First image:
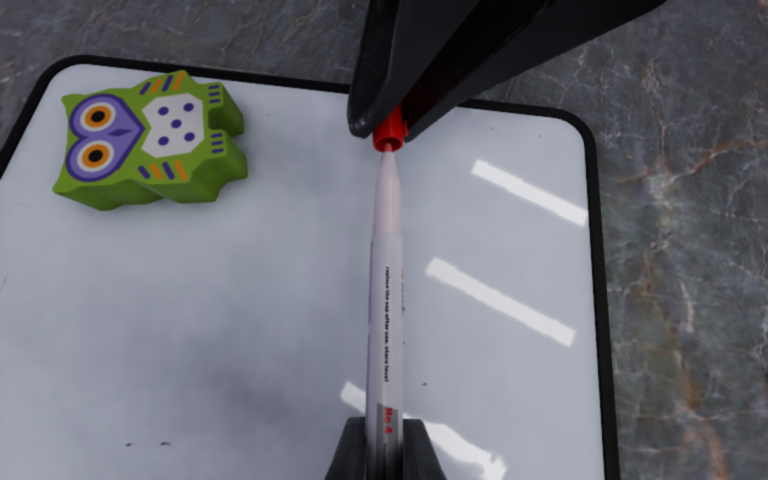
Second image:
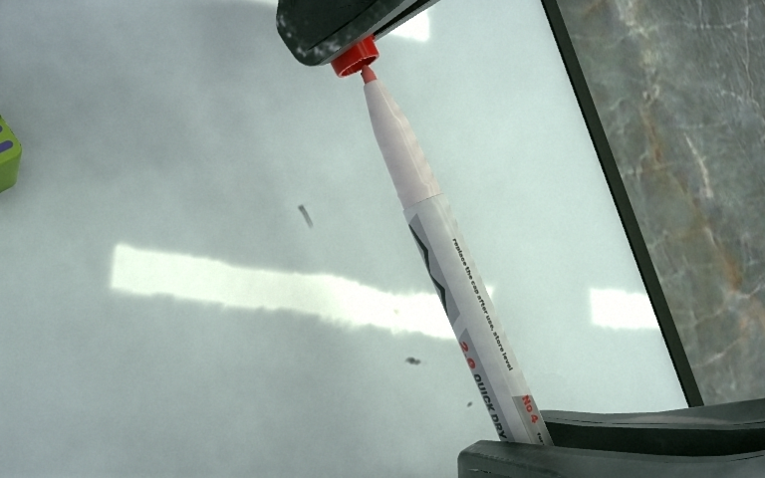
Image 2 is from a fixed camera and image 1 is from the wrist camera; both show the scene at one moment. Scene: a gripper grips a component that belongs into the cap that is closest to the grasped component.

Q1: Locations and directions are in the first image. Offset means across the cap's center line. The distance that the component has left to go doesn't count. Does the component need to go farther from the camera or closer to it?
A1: Farther from the camera, by 2 mm.
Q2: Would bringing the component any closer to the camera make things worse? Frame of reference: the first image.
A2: Yes
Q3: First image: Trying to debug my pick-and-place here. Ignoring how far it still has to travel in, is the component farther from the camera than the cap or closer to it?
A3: Closer
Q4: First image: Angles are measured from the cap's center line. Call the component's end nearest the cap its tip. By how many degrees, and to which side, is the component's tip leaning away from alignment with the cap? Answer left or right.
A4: 4.6 degrees, right
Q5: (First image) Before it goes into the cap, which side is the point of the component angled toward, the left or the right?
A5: It's angled toward the right.
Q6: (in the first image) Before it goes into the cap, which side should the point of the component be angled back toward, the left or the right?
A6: It should be angled back toward the left.
